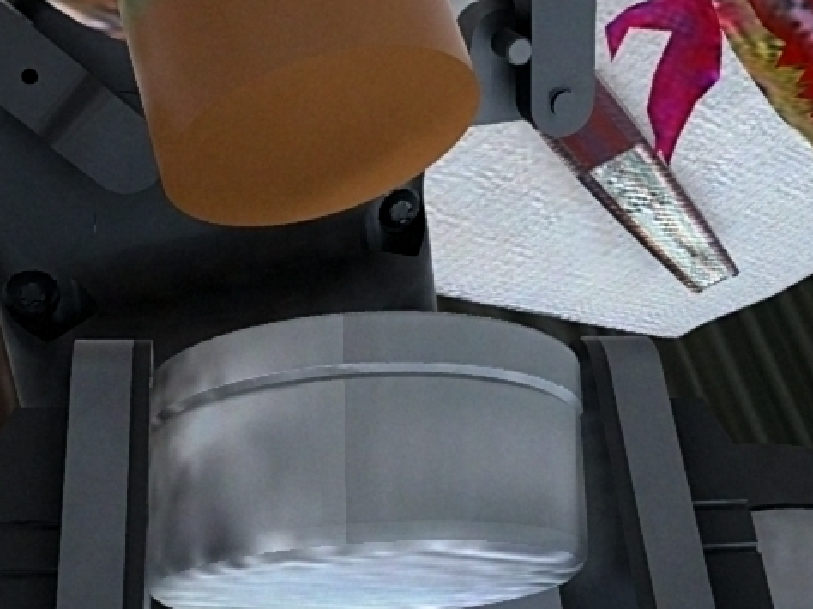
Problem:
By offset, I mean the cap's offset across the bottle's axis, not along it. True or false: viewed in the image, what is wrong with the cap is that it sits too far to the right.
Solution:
False

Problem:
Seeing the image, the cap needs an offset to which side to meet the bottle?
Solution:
The right

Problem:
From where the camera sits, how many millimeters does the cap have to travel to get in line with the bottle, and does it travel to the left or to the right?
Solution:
4.0 mm, to the right

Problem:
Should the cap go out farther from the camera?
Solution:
Yes

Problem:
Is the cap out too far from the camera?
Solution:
No

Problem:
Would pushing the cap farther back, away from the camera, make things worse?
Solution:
No

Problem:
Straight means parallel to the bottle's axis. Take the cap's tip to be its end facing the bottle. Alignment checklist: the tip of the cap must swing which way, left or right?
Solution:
left
